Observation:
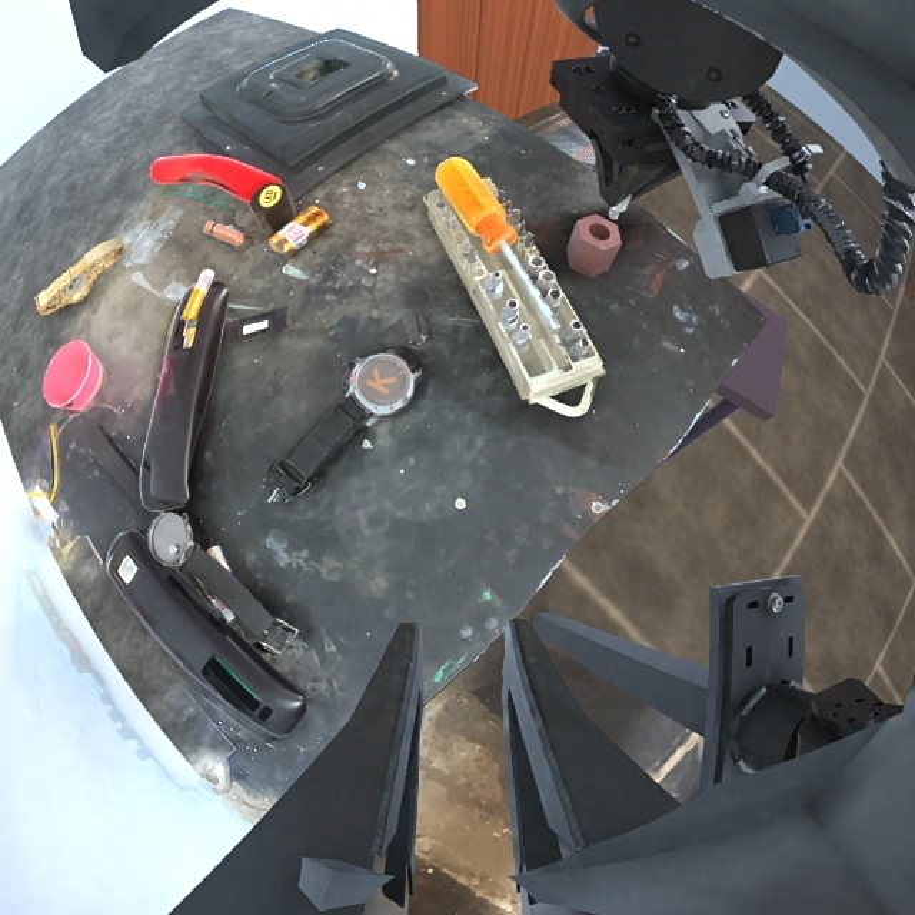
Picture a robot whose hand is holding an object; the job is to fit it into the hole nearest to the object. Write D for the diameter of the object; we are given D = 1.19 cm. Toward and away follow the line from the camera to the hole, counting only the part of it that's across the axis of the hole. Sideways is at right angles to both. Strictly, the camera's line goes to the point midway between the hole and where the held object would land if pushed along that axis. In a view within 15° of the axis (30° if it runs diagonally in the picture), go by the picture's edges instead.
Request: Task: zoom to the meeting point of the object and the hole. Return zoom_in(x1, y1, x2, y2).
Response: zoom_in(520, 160, 670, 310)
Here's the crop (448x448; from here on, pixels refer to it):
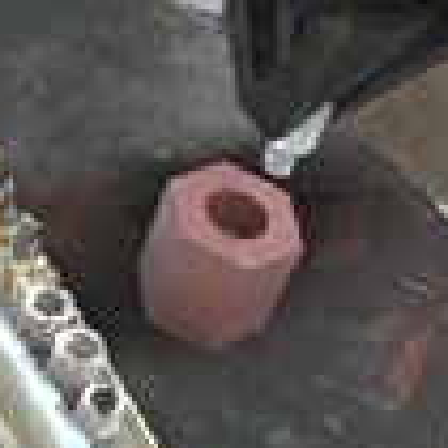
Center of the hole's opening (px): [236, 213]
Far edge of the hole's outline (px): [245, 193]
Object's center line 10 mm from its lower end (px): [288, 139]
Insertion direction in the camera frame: [-0.04, 0.24, 0.97]
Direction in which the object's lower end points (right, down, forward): [-0.02, 0.22, 0.98]
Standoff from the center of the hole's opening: 25.4 mm
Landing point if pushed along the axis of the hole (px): [246, 231]
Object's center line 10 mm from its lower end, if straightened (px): [289, 138]
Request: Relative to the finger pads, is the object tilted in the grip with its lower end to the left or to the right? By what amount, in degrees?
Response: 3° left
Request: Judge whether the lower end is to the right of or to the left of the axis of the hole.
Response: Right
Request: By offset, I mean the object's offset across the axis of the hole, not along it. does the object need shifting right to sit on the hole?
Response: no
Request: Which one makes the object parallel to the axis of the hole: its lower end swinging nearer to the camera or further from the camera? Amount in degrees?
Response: Unclear from this view: somewhere between 12° nearer and 19° further. I'd look again from closer, or from another side.
